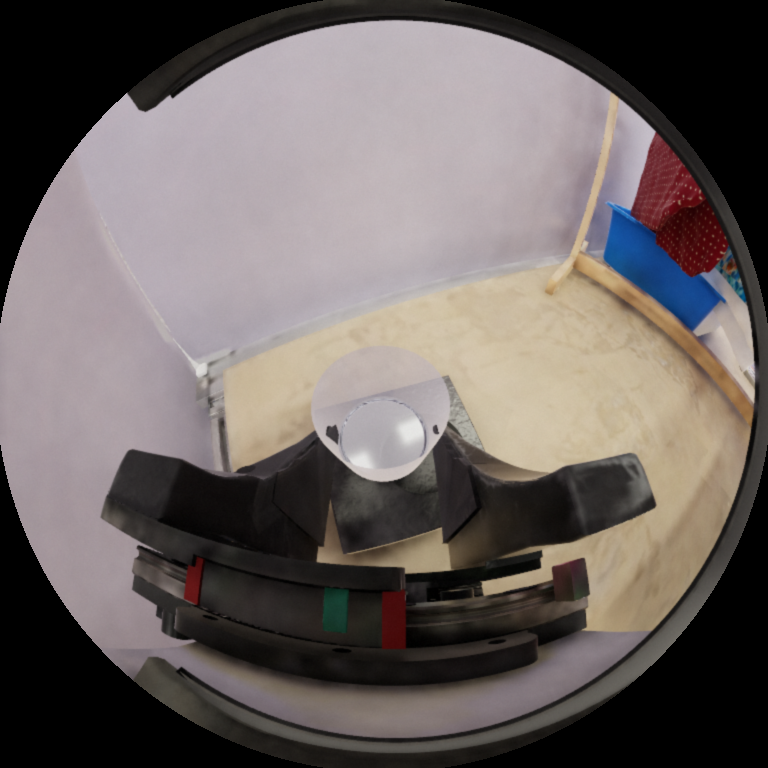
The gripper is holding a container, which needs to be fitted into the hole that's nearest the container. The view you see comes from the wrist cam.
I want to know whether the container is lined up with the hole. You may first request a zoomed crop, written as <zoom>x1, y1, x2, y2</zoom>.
<zoom>260, 250, 550, 540</zoom>
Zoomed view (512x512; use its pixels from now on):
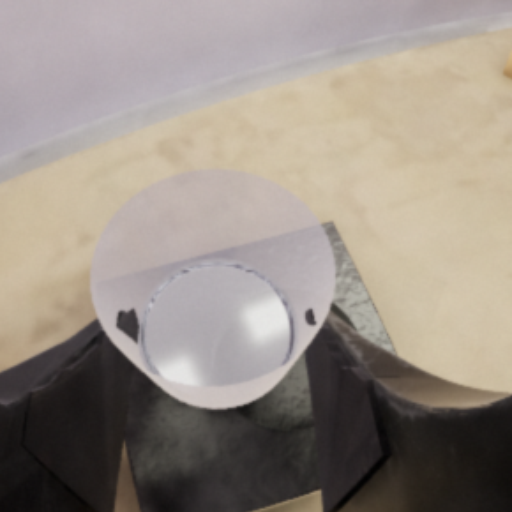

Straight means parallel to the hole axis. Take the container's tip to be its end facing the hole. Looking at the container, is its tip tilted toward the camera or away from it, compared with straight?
away

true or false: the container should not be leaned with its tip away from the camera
true

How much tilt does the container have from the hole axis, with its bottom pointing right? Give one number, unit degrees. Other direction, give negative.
-1

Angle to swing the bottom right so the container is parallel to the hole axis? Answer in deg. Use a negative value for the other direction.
1

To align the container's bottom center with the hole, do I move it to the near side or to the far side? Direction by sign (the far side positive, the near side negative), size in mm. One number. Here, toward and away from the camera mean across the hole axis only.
0

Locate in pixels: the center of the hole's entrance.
(288, 355)

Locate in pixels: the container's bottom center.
(217, 330)

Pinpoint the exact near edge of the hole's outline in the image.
(286, 430)

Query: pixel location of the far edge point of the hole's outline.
(289, 288)

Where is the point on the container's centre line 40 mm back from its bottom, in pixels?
(212, 274)

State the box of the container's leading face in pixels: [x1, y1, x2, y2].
[137, 260, 297, 409]

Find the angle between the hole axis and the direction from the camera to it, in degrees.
21°

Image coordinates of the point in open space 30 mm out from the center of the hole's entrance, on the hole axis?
(296, 321)

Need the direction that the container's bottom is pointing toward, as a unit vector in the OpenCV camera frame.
[0.03, 0.53, 0.85]

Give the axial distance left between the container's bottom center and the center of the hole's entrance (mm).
19 mm

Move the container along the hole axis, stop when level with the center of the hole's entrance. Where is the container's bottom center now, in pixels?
(220, 351)

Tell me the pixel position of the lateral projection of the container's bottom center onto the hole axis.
(293, 335)
